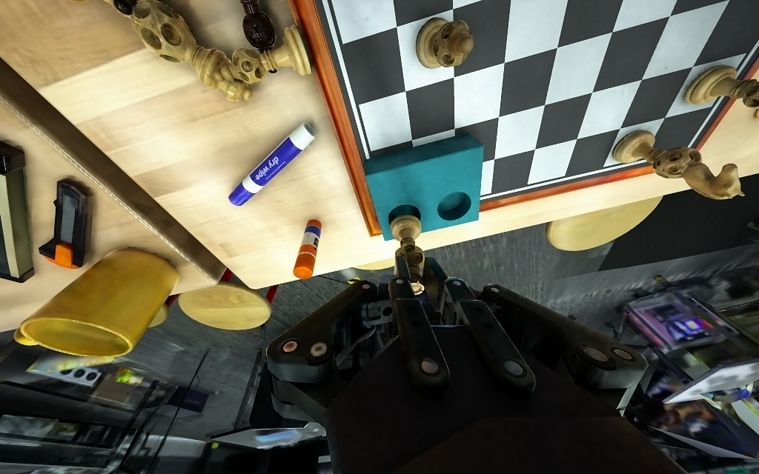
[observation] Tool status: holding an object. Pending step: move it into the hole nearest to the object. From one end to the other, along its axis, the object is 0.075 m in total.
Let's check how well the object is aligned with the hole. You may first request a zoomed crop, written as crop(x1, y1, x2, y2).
crop(330, 150, 480, 300)
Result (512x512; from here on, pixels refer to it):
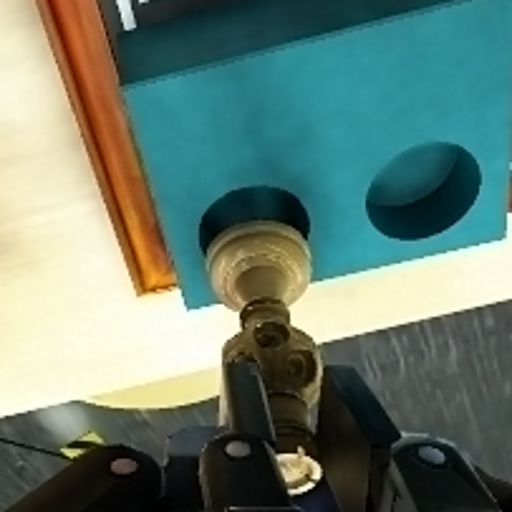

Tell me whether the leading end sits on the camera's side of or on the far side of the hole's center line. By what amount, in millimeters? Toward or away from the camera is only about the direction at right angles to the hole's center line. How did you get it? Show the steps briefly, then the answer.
Leading end at [257, 259], hole at [253, 233]
Gap along the axis ≈ 6.9 mm
Pushed straight in, it lands at [253, 245]
Its miss has a component of 11.7 px away from the camera
Scale that way ≈ 2.7 px/mm
Offset = 11.7 / 2.7 = 4.3 mm
So: Far side, 4.3 mm

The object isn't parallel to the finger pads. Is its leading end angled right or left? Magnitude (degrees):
0°

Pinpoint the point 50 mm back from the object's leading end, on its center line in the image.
[274, 390]

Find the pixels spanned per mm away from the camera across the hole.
2.7

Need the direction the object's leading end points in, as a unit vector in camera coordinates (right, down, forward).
[0.00, -0.66, 0.75]

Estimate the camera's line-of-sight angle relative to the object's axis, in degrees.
39°
